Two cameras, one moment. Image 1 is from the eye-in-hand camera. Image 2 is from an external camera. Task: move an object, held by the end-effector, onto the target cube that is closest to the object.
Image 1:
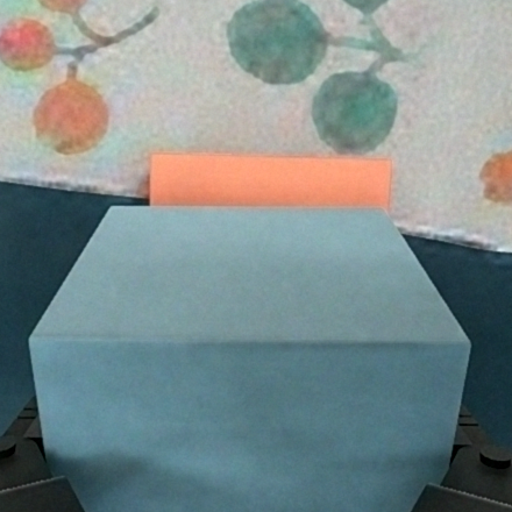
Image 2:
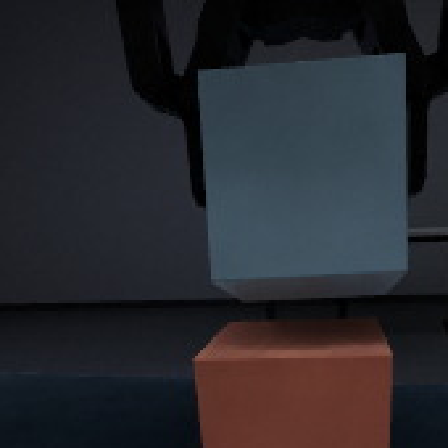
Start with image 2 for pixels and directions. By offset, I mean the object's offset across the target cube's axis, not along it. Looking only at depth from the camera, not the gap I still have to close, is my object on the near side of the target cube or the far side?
It's on the far side.

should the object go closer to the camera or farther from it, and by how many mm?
closer to the camera, 11.9 mm

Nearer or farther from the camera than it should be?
farther

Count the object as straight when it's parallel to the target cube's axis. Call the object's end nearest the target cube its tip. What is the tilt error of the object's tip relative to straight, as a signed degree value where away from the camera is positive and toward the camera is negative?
-14°

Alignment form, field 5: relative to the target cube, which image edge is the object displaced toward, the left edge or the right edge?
Right edge
